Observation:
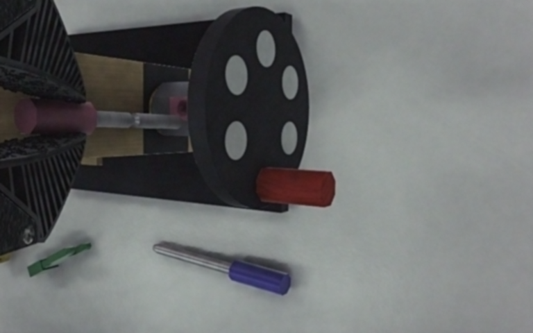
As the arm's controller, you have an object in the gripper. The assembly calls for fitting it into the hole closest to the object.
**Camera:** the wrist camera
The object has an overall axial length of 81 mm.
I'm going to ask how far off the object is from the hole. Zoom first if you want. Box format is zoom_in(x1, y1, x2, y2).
zoom_in(110, 80, 210, 180)
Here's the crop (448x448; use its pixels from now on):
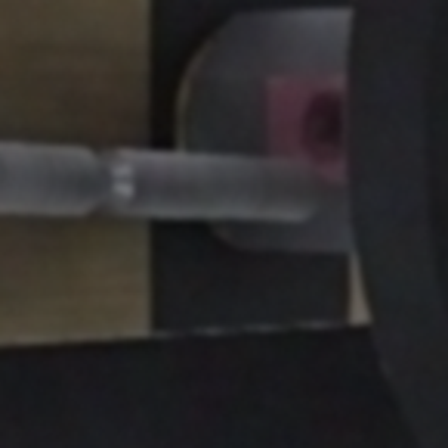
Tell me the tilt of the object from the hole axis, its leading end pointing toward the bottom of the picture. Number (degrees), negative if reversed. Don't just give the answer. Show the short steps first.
Leading end at (321, 191)
30 mm back along its center line: (113, 182)
If it were straight, that would be at (111, 188)
The difference has a component of 5.8 px toward the top of the picture
At about 10.87 px/mm, that's 5.8 / 10.87 = 0.5 mm
Its tail end leans asin(0.5 / 30) = 1° that way, so its leading end points toward the bottom of the picture
So: 1
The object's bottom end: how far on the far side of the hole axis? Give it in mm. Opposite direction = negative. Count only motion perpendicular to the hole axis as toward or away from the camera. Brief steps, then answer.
Leading end at (321, 191), hole at (327, 129)
Gap along the axis ≈ 3.0 mm
Pushed straight in, it lands at (339, 191)
Its miss has a component of 13.7 px to the near side
Scale that way ≈ 7.42 px/mm
Offset = 13.7 / 7.42 = 1.8 mm
So: -1.8
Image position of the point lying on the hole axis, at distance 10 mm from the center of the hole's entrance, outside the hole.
(262, 126)
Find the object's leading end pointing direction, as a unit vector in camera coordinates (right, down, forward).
[0.51, -0.04, 0.86]
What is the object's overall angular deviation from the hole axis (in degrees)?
1°
